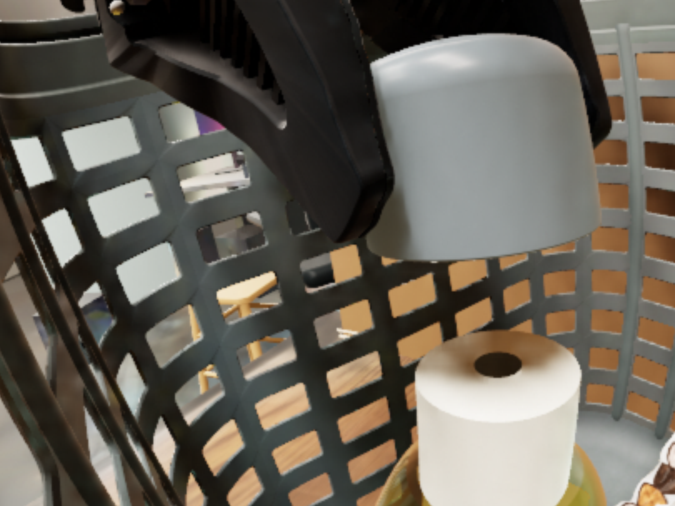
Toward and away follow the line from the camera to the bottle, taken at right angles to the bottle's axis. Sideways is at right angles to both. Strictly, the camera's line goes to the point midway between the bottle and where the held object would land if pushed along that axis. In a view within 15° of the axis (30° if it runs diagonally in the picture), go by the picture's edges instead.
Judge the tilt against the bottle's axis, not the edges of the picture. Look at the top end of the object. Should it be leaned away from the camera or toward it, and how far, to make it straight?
Toward the camera, 3 degrees
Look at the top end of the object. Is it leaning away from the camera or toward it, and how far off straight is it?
Away from the camera, 3 degrees
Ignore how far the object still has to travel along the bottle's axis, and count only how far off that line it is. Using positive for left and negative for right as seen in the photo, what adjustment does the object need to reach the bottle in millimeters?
-1.4 mm
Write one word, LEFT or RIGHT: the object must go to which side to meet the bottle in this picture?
RIGHT
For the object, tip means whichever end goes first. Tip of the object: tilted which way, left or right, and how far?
3° to the right
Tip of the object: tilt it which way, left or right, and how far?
3° to the left
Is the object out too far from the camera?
No
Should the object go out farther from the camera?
Yes
